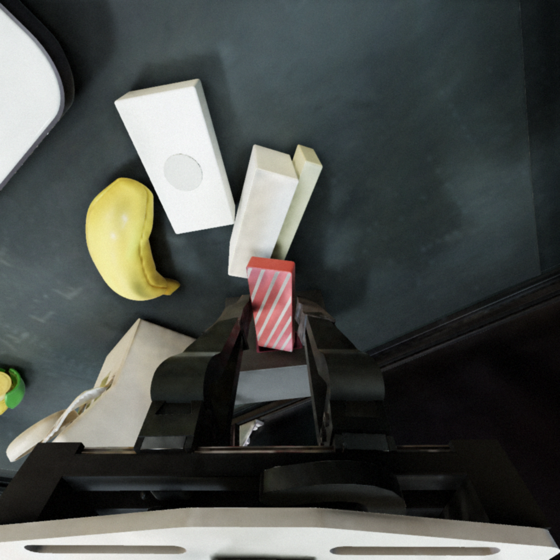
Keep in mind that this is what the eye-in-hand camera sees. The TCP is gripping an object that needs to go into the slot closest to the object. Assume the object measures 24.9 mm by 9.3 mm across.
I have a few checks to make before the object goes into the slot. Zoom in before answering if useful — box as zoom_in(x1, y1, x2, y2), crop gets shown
zoom_in(210, 240, 350, 380)
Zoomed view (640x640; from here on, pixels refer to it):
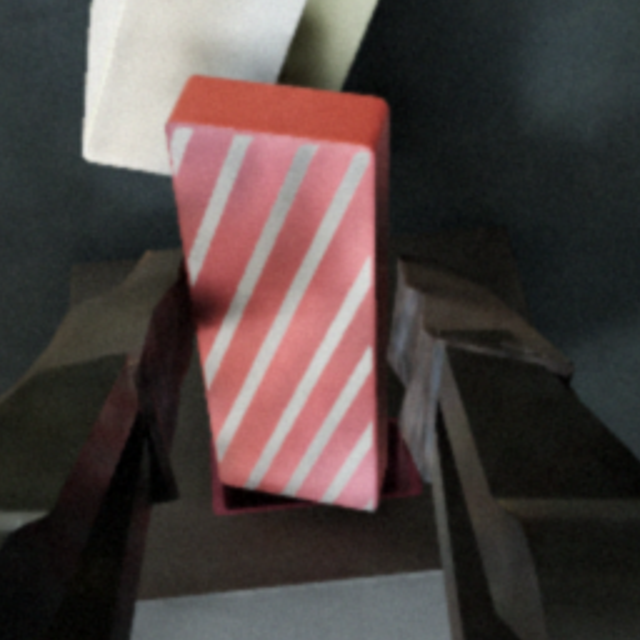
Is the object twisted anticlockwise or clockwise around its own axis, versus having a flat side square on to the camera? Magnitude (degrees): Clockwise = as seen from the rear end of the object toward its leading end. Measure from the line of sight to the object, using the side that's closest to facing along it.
Clockwise, 17.2°
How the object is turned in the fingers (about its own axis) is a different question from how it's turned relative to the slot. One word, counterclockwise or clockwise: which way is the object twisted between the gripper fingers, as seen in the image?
clockwise
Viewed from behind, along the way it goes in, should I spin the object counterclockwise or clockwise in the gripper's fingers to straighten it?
counterclockwise
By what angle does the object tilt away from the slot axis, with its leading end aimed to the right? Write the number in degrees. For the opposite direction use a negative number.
0.3
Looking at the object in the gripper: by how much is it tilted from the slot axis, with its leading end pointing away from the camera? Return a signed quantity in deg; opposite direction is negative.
1.2
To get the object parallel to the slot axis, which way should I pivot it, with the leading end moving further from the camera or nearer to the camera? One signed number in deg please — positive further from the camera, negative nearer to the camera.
-1.2
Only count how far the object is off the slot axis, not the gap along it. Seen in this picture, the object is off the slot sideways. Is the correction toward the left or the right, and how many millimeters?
Toward the right, 1.7 mm
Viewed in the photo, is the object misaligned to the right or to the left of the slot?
Left
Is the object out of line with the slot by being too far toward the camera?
Yes
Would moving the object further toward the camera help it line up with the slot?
No
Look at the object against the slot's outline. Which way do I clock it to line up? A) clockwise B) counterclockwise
B
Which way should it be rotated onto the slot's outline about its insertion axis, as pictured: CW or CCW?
CCW
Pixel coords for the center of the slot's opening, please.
[314, 464]
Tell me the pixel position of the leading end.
[304, 474]
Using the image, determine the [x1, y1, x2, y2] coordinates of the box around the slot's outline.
[220, 421, 411, 510]
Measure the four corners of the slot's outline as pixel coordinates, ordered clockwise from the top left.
[220, 438], [399, 421], [411, 491], [224, 510]
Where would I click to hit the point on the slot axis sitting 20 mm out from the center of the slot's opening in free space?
[309, 385]
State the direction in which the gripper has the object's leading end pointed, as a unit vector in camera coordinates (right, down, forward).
[0.03, 0.72, 0.70]
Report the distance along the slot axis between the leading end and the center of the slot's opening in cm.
0.21 cm
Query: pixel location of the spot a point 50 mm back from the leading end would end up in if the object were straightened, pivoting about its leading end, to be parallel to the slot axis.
[289, 250]
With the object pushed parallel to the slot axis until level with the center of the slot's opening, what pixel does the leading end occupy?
[304, 481]
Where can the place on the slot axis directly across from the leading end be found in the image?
[313, 456]
